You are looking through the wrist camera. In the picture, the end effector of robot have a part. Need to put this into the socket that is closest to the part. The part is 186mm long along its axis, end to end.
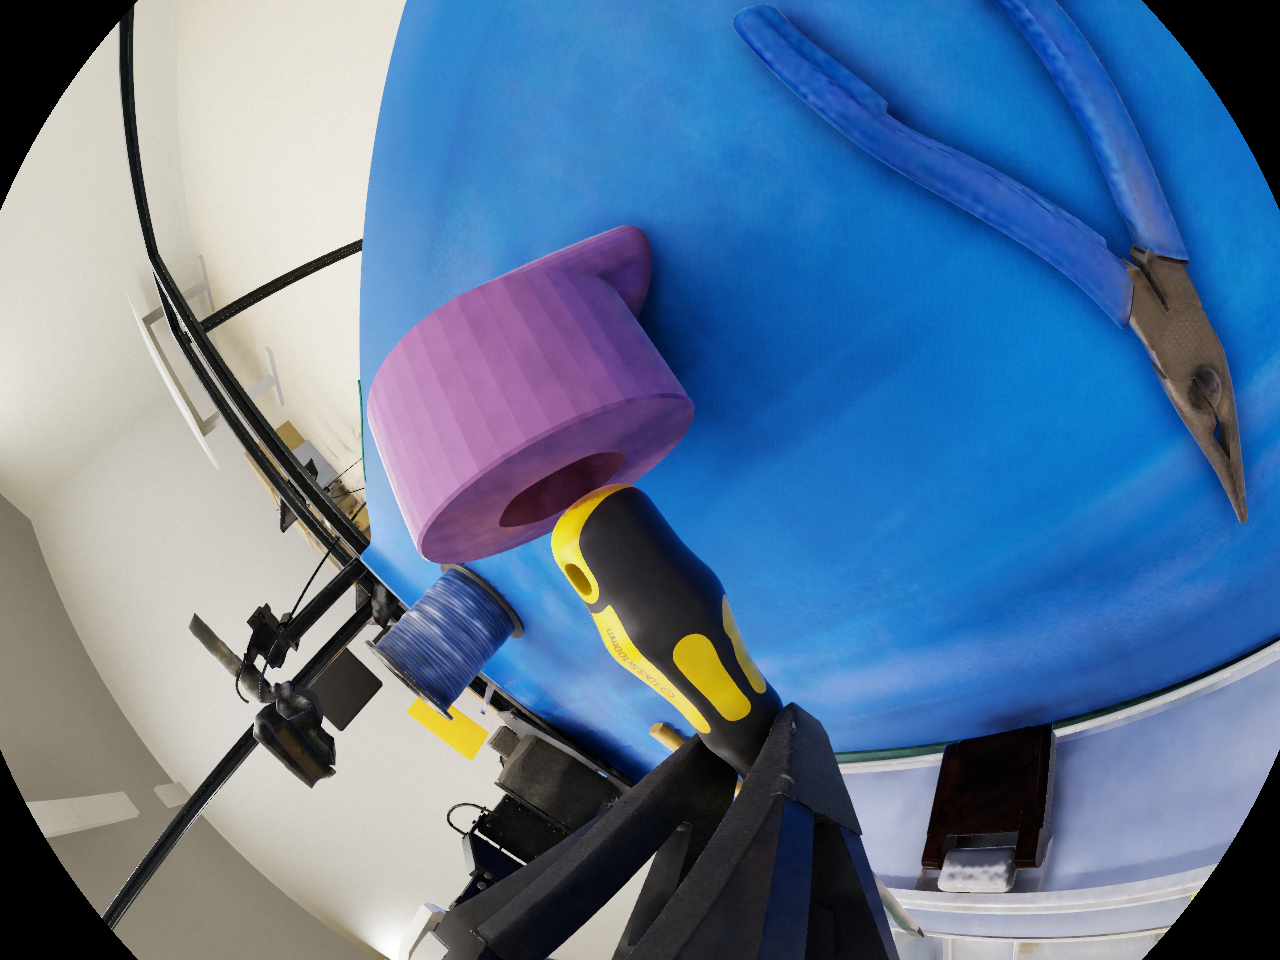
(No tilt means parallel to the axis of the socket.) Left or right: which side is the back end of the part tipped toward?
Right
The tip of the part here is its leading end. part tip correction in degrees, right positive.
5.4
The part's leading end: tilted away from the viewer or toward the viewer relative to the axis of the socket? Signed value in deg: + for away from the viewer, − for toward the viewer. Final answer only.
-7.0
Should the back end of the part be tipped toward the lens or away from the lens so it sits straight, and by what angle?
Toward the lens, 7.0°
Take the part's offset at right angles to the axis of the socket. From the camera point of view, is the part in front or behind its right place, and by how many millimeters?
Behind, 3.0 mm
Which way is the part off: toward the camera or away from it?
Away from the camera, 3.0 mm.
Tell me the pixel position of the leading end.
(581, 498)
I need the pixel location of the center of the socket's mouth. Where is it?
(563, 491)
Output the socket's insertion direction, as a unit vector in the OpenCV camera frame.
[-0.50, -0.84, 0.20]
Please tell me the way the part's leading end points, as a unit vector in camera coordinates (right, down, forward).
[-0.57, -0.82, 0.07]
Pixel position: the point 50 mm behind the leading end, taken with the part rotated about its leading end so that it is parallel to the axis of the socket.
(698, 698)
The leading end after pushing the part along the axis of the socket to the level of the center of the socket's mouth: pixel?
(576, 488)
